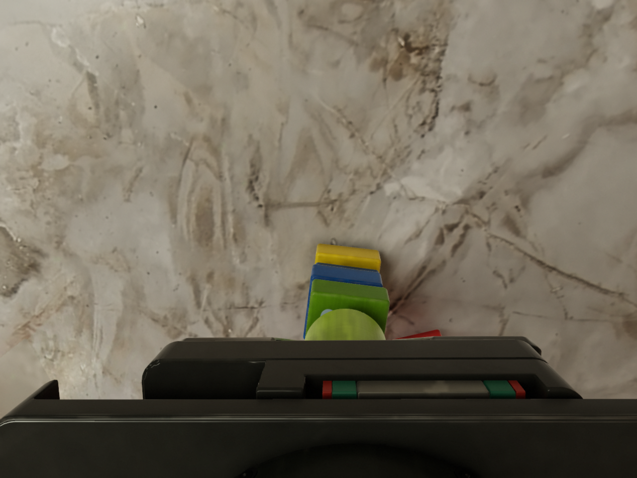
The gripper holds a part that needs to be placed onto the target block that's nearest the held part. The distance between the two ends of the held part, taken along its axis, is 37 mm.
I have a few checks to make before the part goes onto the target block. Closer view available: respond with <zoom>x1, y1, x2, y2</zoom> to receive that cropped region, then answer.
<zoom>270, 250, 450, 430</zoom>
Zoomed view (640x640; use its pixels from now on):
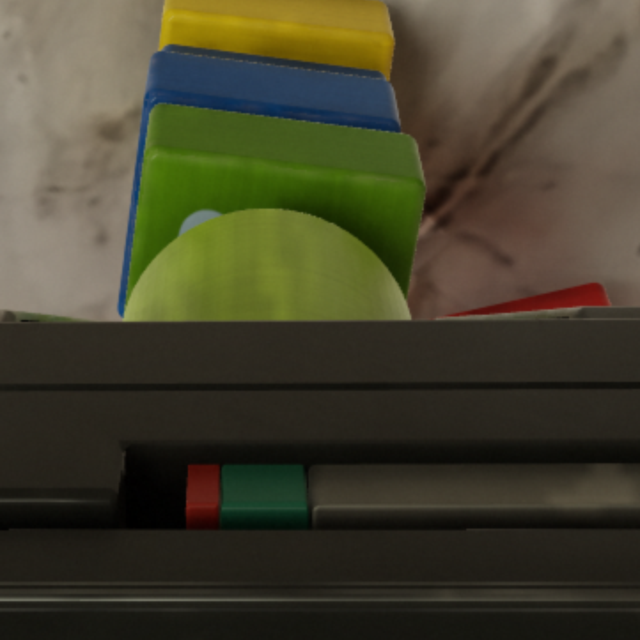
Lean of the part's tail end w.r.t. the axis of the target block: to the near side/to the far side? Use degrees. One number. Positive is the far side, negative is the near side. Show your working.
Leading end at x=266, y=346
10 mm back along its center line: x=268, y=384
If it were straight, that would be at x=267, y=399
The difference has a component of 14.4 px to the near side
At about 9.66 px/mm, that's 14.4 / 9.66 = 1.5 mm
Its tail end leans asin(1.5 / 10) = 9° that way, so its leading end points to the far side
=> -9
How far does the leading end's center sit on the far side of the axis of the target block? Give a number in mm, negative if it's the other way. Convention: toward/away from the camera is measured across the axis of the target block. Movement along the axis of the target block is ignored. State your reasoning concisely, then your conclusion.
Leading end at x=266, y=346, target block at x=267, y=293
Gap along the axis ≈ 10.9 mm
Pushed straight on, it lands at x=266, y=295
Its miss has a component of 1.9 px to the far side
Scale that way ≈ 8.81 px/mm
Offset = 1.9 / 8.81 = 0.2 mm
=> 0.2
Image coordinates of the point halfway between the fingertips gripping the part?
x=267, y=390
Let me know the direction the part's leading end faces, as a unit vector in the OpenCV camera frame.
[0.04, -0.15, 0.99]
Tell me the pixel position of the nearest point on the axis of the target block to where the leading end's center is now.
x=268, y=344
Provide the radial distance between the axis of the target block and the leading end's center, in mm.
0.3
